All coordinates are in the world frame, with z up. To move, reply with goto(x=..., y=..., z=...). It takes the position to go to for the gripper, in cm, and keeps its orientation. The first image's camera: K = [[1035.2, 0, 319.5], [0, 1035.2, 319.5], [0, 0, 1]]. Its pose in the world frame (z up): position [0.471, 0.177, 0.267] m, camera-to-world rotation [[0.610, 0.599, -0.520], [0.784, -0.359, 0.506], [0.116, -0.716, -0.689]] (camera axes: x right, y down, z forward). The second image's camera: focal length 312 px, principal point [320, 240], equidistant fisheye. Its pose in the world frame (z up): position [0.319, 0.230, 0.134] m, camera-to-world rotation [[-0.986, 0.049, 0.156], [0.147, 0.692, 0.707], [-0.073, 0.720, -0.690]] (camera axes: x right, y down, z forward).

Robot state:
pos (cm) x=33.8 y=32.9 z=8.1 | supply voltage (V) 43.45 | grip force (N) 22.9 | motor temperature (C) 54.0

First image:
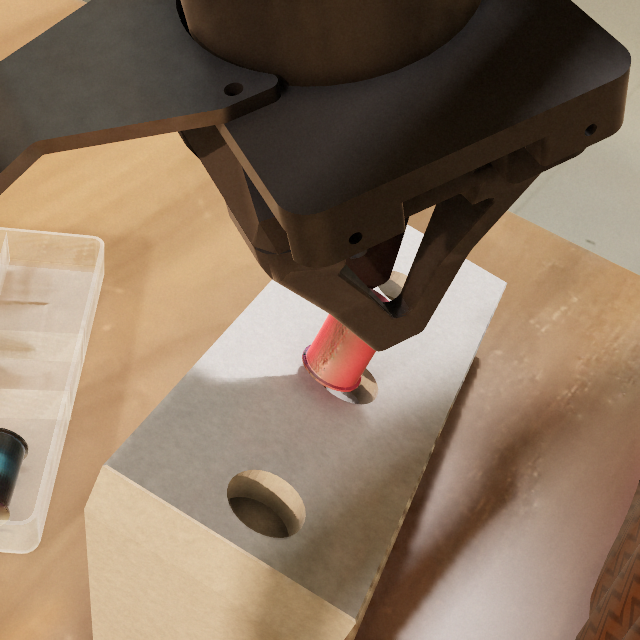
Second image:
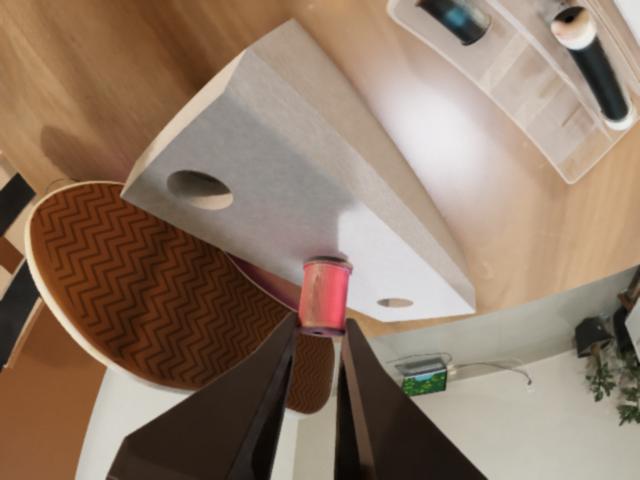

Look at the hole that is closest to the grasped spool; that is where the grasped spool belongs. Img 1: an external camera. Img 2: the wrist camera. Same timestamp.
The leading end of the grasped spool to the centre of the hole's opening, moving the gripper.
goto(x=33.9, y=33.5, z=7.5)
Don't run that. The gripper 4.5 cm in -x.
goto(x=29.3, y=32.9, z=8.1)
